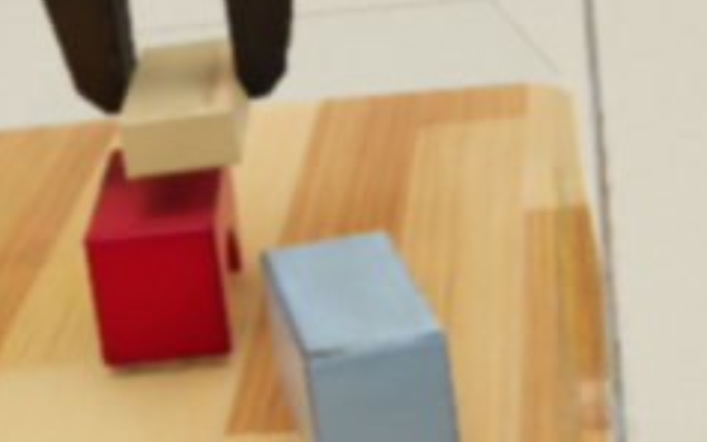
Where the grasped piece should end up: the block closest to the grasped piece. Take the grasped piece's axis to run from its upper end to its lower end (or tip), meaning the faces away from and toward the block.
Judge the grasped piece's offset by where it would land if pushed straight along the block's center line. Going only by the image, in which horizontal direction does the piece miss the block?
Rightward
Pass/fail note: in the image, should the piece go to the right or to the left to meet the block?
To the left
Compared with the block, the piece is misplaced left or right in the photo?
Right
